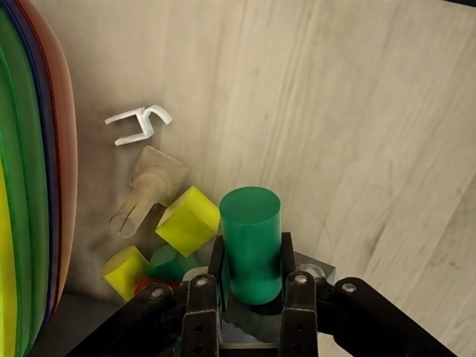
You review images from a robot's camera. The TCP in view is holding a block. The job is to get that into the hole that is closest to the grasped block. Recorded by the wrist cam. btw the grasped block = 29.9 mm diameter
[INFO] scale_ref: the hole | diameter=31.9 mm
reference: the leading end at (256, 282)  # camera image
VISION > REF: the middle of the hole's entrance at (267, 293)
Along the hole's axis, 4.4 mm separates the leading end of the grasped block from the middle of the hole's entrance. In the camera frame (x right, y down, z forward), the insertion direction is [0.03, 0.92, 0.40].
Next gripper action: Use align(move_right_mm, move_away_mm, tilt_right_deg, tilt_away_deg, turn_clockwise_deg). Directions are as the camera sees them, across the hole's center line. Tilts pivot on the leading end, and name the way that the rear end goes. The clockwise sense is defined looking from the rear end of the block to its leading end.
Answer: align(6.6, -3.9, 3, 11, 0)
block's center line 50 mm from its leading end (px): (250, 218)
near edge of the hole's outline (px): (267, 315)
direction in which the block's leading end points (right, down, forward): [0.09, 0.83, 0.56]
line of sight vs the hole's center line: 47°
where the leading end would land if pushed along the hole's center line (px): (256, 288)
